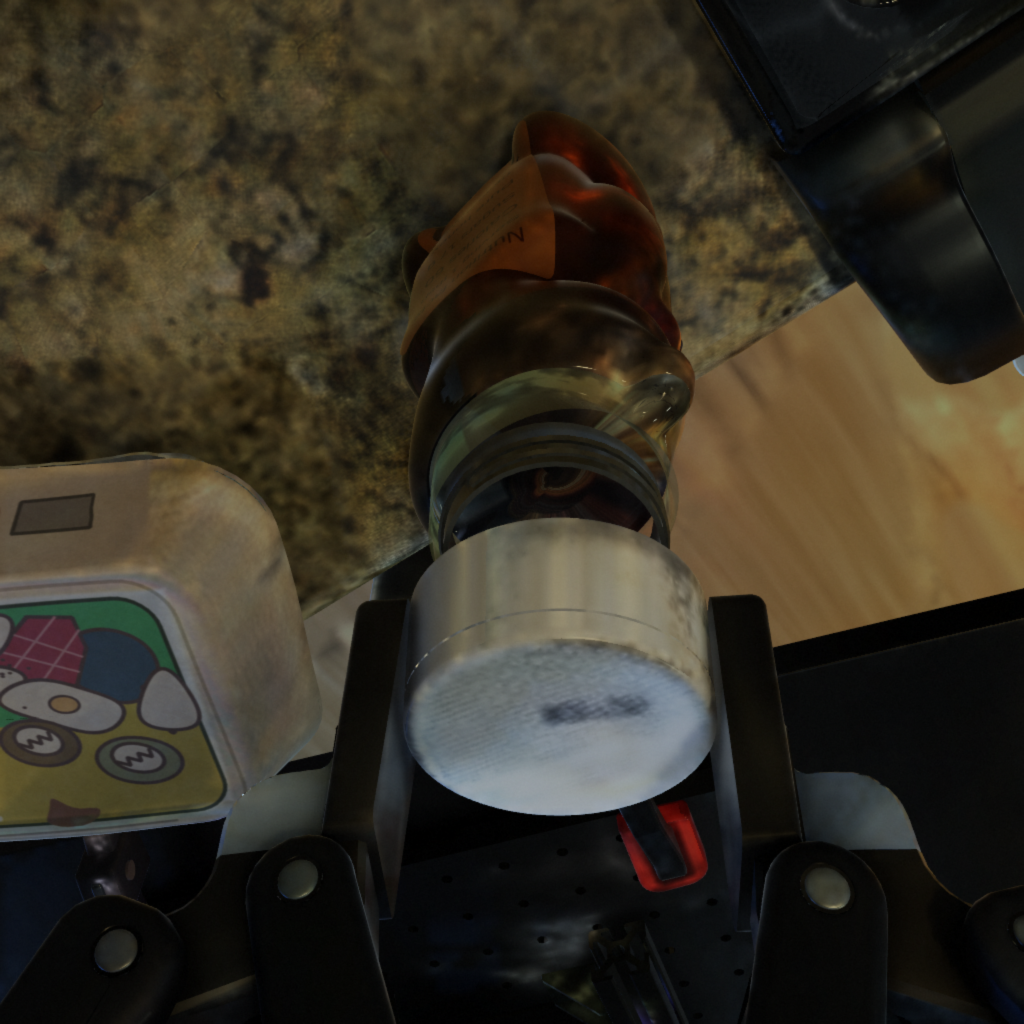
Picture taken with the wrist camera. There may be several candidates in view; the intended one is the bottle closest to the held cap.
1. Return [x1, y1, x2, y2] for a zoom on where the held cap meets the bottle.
[390, 350, 910, 870]
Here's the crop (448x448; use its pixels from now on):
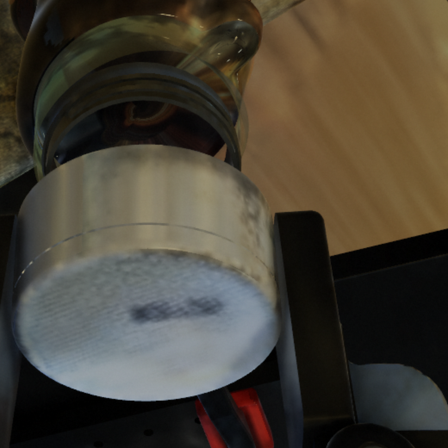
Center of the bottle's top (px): [141, 180]
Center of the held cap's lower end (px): [144, 233]
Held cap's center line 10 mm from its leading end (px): [145, 283]
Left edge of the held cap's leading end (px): [17, 237]
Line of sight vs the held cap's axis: 50°
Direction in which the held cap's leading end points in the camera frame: [0.01, -0.70, 0.71]
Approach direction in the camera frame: [0.00, -0.53, 0.85]
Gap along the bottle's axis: 12.7 mm
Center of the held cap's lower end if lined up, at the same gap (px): [144, 225]
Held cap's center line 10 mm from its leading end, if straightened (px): [146, 274]
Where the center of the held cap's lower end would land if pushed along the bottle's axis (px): [141, 187]

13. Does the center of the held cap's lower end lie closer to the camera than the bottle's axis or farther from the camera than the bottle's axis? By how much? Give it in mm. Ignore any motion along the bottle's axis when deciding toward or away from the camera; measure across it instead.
1.6 mm farther

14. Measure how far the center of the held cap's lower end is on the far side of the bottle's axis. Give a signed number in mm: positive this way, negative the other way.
1.6

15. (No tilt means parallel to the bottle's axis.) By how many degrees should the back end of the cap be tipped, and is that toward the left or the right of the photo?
2°, toward the right.

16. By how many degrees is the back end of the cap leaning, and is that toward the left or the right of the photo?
2°, toward the left.

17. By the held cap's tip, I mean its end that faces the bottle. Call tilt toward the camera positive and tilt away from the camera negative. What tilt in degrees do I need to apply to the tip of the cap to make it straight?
-12°

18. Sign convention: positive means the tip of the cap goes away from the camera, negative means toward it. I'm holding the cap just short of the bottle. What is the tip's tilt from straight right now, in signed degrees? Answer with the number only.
-12
